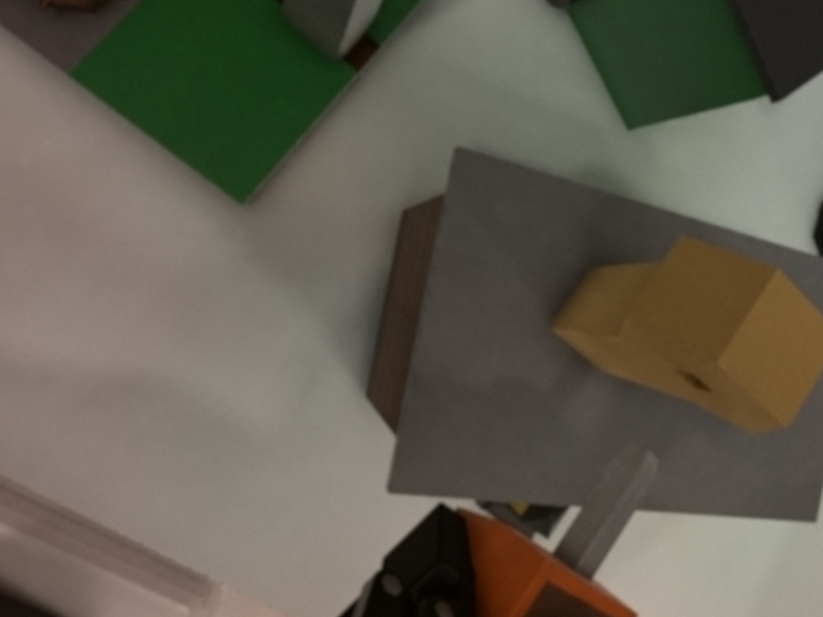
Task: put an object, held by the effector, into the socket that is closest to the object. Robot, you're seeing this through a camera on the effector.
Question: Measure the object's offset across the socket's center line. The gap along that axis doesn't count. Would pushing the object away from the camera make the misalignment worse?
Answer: No
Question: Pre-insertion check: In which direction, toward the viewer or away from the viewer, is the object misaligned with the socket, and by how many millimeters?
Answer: Toward the viewer, 17.3 mm
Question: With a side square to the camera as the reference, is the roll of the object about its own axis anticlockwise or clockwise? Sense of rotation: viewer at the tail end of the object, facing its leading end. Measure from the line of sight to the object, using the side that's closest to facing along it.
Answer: anticlockwise
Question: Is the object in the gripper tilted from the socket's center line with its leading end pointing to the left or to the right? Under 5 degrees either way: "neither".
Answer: neither
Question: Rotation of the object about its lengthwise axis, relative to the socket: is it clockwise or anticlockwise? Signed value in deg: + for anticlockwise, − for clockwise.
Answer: -19
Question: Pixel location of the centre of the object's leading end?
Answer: (646, 450)
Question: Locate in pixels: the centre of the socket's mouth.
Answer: (693, 380)
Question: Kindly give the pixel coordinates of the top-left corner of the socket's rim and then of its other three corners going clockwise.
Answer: (671, 367), (692, 373), (714, 393), (693, 387)
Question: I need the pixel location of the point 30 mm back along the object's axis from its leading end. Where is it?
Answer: (565, 576)
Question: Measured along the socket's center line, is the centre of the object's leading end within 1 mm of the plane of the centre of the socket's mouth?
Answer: no
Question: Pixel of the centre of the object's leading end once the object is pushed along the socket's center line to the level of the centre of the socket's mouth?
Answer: (702, 364)
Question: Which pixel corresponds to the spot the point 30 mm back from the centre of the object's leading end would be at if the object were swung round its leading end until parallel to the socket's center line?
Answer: (564, 575)
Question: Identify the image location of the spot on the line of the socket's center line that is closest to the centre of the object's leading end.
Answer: (642, 457)
